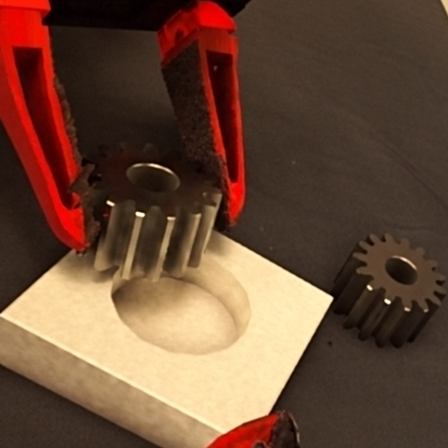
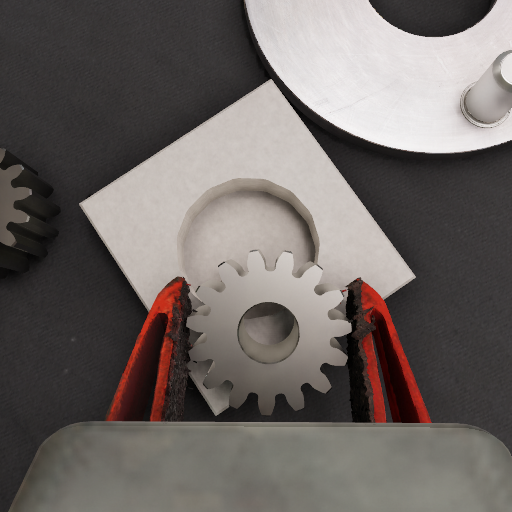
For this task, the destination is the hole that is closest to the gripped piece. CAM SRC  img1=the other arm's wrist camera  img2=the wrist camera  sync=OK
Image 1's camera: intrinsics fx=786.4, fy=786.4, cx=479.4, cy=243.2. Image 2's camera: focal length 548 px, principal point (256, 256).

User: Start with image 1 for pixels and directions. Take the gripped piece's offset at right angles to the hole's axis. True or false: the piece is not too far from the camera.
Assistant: False
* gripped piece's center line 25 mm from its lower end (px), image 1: (153, 178)
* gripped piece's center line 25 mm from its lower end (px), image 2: (268, 332)
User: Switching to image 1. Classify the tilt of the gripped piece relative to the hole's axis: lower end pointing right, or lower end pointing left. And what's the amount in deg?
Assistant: right, 6°
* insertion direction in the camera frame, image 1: [-0.50, 0.67, 0.55]
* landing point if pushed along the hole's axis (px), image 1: (133, 252)
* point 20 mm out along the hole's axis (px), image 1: (202, 259)
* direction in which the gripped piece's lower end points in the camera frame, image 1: [-0.40, 0.78, 0.48]
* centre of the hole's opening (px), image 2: (247, 246)
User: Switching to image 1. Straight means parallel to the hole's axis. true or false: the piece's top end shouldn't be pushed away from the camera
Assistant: true
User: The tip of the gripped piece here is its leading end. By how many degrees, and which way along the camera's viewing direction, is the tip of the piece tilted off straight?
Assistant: 7° toward the camera
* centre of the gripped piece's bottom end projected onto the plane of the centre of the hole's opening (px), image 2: (268, 320)
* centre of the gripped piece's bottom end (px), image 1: (138, 241)
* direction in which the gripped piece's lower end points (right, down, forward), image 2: [0.03, -0.02, 1.00]
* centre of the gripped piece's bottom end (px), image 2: (269, 319)
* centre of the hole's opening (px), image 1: (184, 299)
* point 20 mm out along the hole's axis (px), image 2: (245, 235)
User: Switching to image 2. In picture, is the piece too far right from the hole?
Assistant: Yes
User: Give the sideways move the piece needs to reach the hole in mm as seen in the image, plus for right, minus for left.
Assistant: -7 mm
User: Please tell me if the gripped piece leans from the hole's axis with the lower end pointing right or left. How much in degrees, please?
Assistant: right, 1°
